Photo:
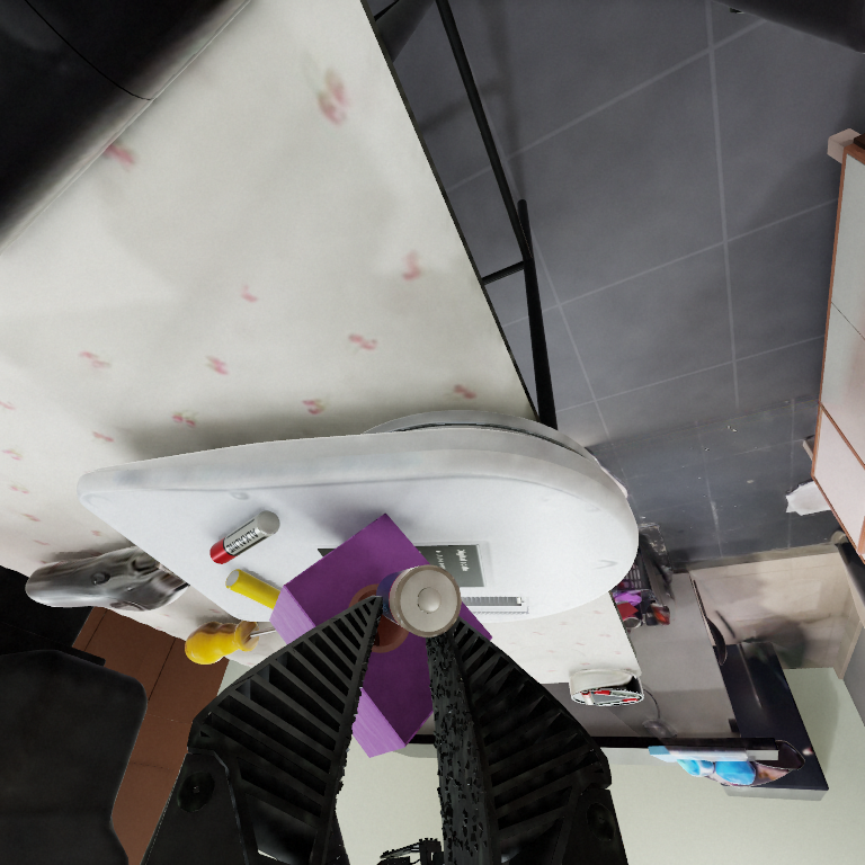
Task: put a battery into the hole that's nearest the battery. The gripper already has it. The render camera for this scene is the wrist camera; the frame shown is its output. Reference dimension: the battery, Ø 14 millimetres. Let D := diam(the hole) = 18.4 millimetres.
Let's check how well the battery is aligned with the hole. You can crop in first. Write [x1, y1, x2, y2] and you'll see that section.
[300, 450, 530, 680]
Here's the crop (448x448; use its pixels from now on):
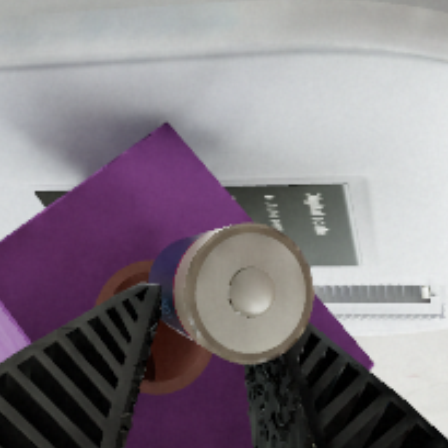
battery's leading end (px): (192,284)
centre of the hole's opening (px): (155,324)
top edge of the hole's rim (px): (159,271)
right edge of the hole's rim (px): (206,330)
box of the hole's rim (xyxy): [103, 270, 205, 381]
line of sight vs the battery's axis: 7°
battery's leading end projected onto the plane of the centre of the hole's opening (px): (154,323)
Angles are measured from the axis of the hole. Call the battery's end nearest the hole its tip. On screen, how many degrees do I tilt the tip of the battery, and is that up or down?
21°, down
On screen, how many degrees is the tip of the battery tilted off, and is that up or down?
21°, up
